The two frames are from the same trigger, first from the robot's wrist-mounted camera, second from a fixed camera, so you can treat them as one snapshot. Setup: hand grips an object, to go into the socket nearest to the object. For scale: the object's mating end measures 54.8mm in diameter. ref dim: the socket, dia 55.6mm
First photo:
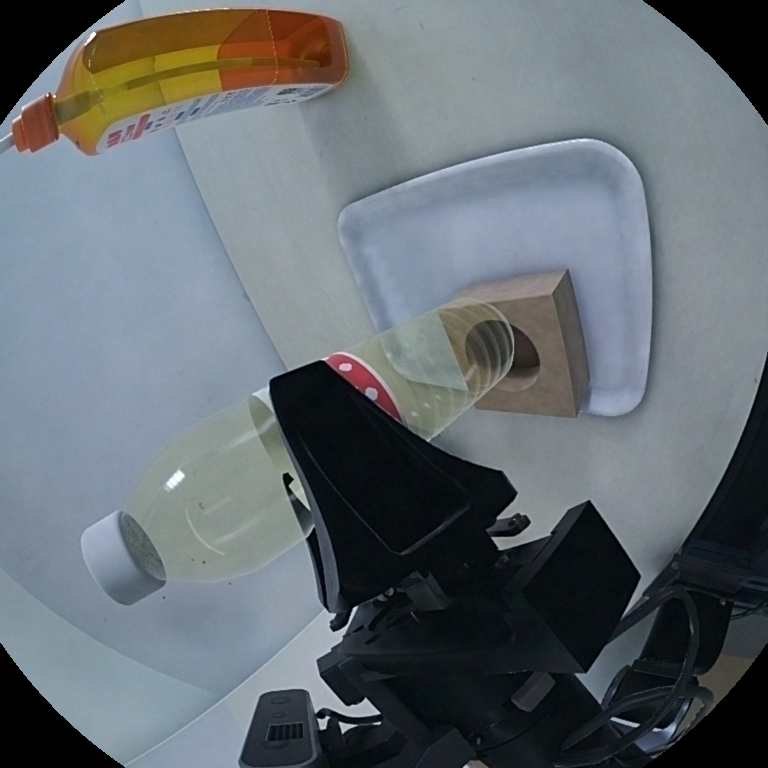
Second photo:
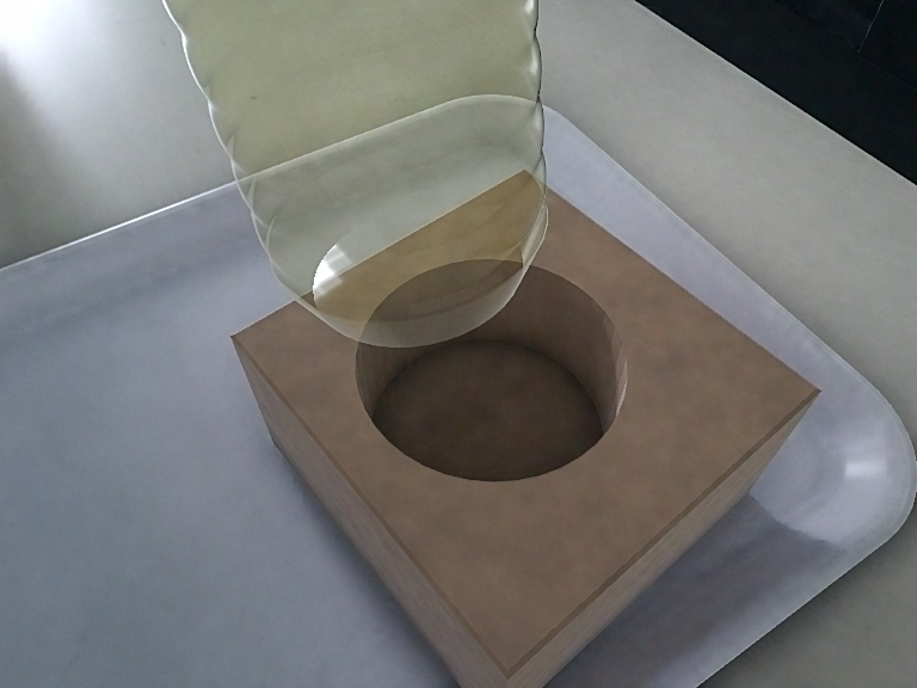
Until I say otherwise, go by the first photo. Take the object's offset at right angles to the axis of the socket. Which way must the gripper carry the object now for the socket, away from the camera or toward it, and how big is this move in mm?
Away from the camera, 12 mm.
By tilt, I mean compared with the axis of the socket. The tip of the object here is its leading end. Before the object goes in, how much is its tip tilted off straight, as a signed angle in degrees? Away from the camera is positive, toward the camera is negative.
+5.2°
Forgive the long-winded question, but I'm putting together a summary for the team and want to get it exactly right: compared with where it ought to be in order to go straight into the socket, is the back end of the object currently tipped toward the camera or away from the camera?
Toward
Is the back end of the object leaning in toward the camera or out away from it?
toward
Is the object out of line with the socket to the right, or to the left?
left
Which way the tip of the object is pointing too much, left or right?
It points too much to the right.
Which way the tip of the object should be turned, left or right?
It should be turned to the left.
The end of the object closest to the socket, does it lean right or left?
It leans right.
